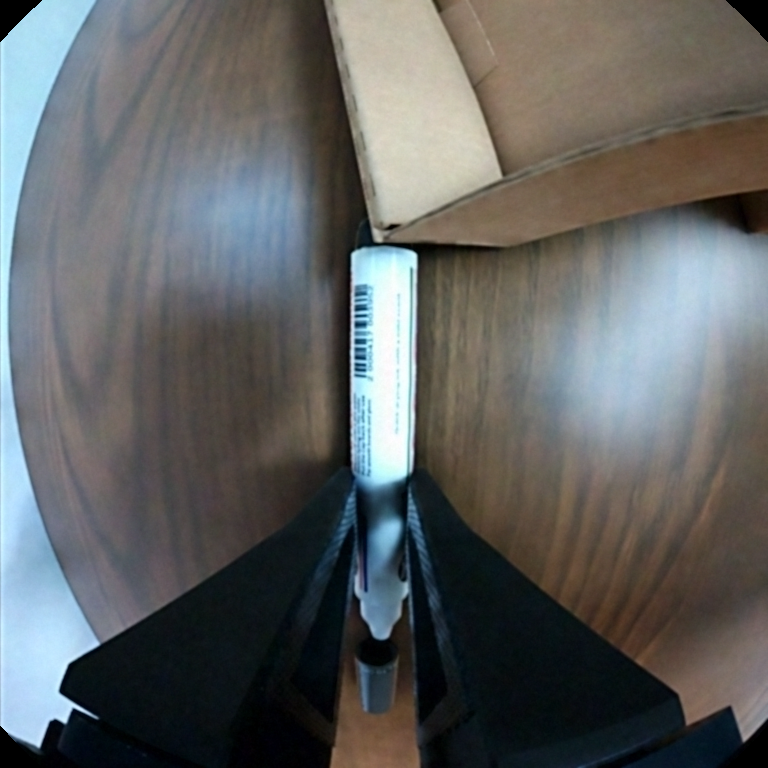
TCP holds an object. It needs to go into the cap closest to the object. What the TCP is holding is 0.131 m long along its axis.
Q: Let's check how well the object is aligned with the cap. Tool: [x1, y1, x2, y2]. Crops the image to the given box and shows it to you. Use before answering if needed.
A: [340, 590, 440, 690]
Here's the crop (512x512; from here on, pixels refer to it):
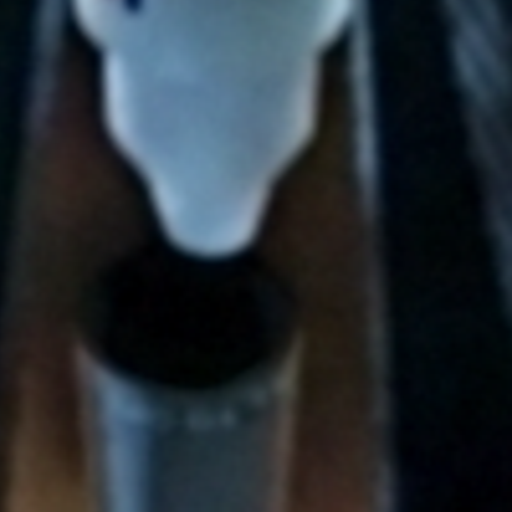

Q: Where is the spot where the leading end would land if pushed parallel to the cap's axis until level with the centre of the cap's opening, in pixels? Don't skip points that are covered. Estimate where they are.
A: (209, 317)

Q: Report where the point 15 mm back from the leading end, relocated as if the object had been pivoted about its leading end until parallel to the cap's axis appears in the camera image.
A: (211, 140)

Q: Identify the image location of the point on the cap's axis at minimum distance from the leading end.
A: (187, 278)

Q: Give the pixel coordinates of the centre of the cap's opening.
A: (187, 312)

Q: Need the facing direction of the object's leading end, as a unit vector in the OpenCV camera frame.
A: [-0.01, 0.99, 0.13]

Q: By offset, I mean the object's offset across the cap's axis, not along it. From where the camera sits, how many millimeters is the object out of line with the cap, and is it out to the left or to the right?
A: 1.5 mm, to the right

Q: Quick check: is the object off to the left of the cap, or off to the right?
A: It's off to the right.

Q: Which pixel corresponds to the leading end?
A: (210, 283)

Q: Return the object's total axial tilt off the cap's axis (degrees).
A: 0.6 degrees
